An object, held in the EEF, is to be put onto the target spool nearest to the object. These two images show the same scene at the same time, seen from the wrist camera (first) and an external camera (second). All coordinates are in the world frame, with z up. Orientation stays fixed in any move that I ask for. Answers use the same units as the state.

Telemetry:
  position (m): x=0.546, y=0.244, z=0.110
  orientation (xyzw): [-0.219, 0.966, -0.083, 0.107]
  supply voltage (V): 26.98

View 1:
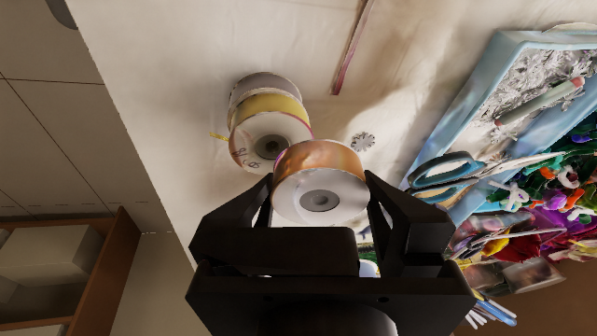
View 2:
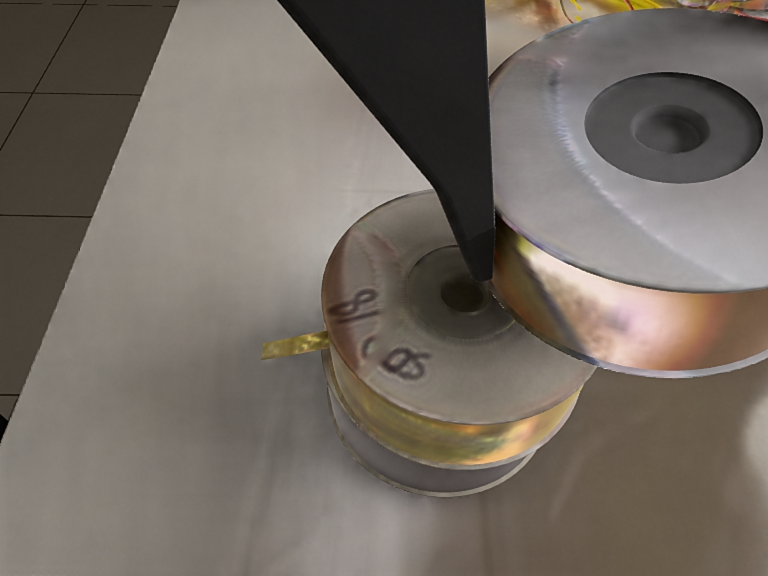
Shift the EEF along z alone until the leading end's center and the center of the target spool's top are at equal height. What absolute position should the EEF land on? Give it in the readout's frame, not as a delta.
x=0.546, y=0.244, z=0.084
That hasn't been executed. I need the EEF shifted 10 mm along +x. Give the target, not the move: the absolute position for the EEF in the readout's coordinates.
x=0.556, y=0.244, z=0.110
